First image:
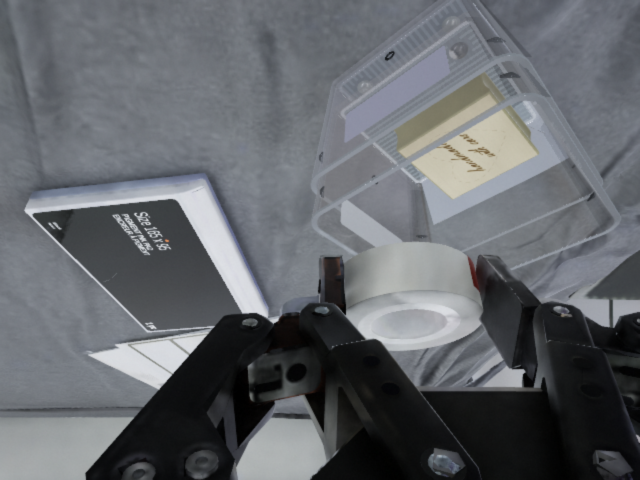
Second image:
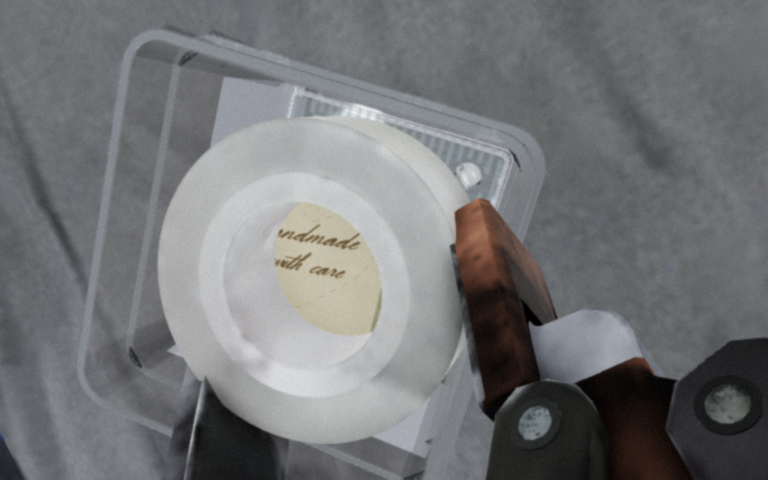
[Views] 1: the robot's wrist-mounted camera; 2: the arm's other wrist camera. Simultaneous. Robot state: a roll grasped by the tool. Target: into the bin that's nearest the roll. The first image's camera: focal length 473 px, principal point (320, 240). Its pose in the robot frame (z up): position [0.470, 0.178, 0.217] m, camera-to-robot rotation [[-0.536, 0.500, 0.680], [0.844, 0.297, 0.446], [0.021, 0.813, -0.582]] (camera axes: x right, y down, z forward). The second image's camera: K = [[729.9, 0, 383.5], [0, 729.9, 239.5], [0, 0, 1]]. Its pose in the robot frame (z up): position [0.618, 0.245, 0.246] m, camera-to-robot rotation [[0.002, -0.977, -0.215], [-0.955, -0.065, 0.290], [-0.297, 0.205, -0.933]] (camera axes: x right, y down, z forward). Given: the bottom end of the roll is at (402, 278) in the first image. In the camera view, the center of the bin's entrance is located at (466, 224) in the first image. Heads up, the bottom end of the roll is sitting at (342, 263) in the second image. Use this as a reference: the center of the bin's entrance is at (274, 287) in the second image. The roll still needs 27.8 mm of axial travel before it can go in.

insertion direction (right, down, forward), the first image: [-0.02, -0.81, 0.58]
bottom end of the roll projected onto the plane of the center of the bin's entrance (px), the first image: (394, 221)

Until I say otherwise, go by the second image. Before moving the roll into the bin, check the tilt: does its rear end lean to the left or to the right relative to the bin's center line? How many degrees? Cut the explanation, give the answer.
1° left
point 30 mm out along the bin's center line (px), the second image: (208, 327)
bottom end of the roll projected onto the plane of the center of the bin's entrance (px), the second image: (387, 233)

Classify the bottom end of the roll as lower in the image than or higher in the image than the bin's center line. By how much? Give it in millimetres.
14.5 mm higher

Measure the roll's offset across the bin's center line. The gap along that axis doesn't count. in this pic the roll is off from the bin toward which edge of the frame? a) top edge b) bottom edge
a

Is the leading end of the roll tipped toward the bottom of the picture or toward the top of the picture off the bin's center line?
down

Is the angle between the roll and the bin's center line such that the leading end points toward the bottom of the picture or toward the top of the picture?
down
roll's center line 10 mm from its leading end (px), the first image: (405, 302)
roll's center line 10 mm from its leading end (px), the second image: (321, 275)
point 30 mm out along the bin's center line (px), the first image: (482, 285)
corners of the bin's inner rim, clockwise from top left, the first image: (308, 222), (531, 91), (619, 225), (429, 299)
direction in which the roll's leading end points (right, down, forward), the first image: [-0.01, -0.83, 0.55]

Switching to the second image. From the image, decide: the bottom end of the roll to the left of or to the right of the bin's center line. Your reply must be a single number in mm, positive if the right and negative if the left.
+27.5

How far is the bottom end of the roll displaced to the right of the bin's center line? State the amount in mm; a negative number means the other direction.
+27.5

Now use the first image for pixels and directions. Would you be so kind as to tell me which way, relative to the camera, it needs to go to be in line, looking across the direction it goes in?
Away from the camera
